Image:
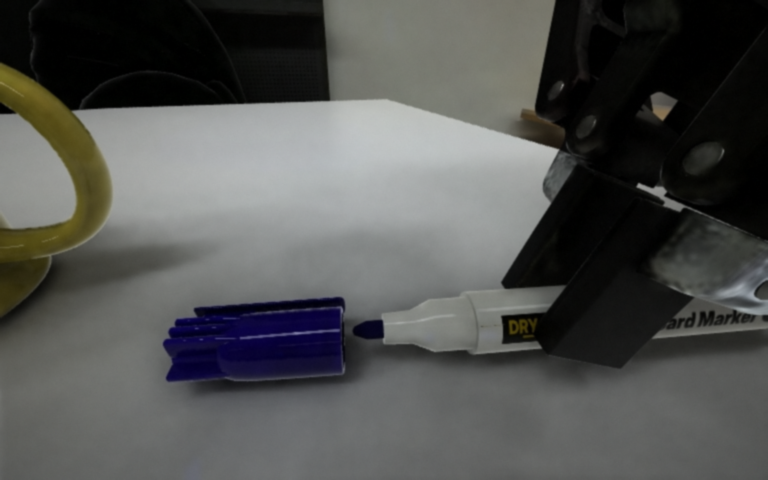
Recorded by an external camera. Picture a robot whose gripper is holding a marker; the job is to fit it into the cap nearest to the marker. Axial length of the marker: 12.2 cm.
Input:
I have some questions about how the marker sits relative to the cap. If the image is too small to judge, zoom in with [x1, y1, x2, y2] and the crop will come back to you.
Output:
[310, 250, 470, 410]
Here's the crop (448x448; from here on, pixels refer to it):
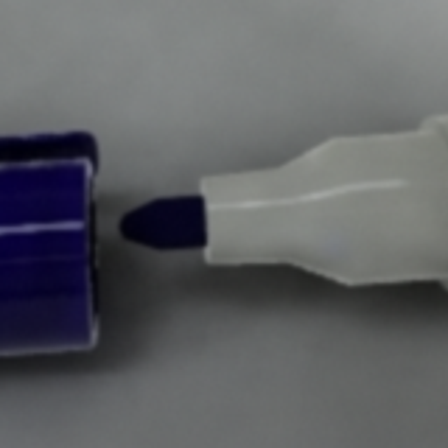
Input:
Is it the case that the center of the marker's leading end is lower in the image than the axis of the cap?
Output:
No
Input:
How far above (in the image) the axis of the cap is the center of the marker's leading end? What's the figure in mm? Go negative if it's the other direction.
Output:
1.8
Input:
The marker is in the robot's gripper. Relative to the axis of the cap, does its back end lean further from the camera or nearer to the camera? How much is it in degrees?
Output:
Nearer, 1°
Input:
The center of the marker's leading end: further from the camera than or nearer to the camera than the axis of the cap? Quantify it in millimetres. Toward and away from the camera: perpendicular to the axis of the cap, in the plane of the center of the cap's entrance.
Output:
Can't tell exactly from this view: somewhere between 17.0 mm nearer and 3.0 mm further. A closer look or another angle would help.
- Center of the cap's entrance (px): (92, 250)
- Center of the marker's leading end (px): (118, 227)
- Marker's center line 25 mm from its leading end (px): (401, 205)
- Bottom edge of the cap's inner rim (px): (95, 332)
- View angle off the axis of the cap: 87°
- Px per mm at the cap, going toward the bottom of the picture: 12.0
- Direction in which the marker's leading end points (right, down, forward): [-1.00, 0.05, -0.08]
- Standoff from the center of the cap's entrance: 2.3 mm
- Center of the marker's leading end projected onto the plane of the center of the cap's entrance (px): (91, 229)
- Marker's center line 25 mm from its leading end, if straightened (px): (400, 207)
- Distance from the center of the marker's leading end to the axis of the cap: 2.3 mm
